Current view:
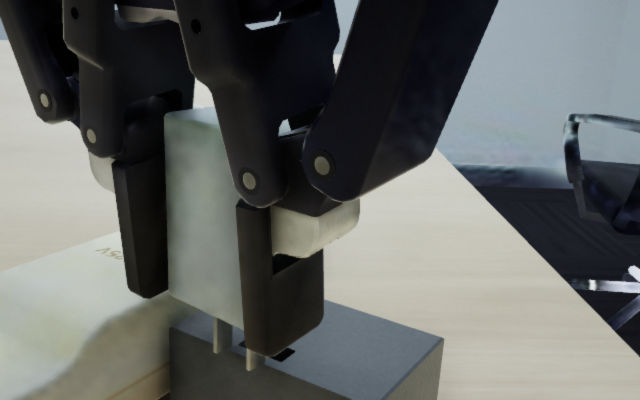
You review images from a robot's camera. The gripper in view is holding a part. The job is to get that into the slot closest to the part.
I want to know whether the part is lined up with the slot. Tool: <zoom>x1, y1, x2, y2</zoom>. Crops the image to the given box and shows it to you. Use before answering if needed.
<zoom>70, 180, 290, 400</zoom>
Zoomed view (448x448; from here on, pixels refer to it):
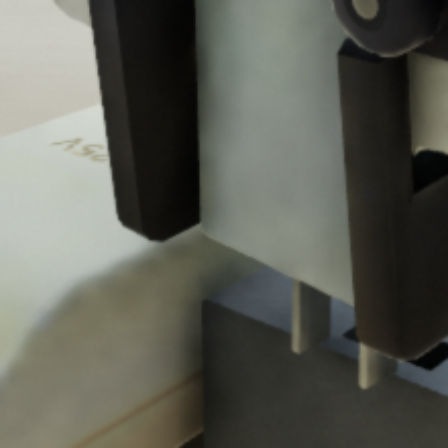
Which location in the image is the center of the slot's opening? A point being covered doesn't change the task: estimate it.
[400, 342]
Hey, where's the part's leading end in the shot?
[344, 362]
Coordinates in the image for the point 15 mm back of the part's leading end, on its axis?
[345, 258]
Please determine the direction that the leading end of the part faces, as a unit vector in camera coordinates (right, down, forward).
[-0.04, 0.96, 0.29]
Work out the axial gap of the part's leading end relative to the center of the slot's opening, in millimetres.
1.0 mm
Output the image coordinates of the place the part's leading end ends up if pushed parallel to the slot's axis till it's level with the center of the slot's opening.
[344, 368]
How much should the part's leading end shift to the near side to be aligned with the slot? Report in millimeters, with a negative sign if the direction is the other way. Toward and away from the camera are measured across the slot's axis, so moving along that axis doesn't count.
-7.0
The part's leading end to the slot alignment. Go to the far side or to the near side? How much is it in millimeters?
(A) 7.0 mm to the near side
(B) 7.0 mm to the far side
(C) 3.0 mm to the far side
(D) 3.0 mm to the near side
B
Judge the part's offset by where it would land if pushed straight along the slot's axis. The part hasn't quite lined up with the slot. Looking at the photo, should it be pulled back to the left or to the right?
It should be pulled back to the right.
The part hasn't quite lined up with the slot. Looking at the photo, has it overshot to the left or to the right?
It has overshot to the left.
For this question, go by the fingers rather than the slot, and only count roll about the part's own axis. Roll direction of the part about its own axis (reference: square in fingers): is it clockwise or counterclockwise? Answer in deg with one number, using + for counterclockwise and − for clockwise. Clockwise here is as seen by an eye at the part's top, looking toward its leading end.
-2
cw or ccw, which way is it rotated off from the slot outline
cw
